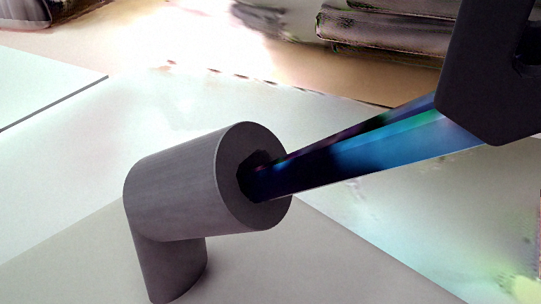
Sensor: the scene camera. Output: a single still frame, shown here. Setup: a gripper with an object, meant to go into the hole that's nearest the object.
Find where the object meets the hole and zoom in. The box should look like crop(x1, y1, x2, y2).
crop(140, 4, 440, 304)
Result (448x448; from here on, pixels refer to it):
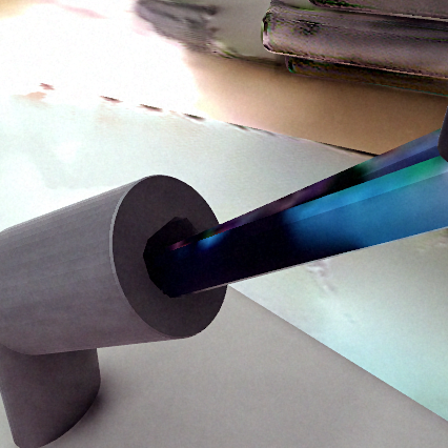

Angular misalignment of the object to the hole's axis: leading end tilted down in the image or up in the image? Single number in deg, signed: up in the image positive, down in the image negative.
-5

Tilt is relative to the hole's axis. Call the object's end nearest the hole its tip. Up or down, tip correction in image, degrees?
Up 5°

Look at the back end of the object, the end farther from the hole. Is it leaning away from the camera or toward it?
Toward it

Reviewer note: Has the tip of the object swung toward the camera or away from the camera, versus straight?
The tip has swung 2° away from the camera.

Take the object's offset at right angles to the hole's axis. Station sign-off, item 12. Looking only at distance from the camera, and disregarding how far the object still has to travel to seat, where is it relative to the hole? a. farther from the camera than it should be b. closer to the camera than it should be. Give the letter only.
b

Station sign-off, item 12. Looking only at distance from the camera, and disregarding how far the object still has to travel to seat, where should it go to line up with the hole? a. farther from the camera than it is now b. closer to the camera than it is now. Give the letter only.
a

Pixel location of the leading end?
[172, 272]

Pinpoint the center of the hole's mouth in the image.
[175, 254]

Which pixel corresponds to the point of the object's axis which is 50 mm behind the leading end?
[362, 204]

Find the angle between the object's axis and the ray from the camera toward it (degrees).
44°

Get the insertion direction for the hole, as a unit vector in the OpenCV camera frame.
[-0.72, 0.20, 0.66]

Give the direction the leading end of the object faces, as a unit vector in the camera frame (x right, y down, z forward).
[-0.67, 0.29, 0.68]

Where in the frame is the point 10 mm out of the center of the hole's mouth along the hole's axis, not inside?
[207, 247]

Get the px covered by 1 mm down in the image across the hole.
4.3

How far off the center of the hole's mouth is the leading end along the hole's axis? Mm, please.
2 mm

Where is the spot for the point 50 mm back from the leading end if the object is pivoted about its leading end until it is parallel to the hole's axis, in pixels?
[375, 229]

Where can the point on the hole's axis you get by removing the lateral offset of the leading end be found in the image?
[181, 253]

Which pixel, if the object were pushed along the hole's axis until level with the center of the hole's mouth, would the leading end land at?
[167, 273]
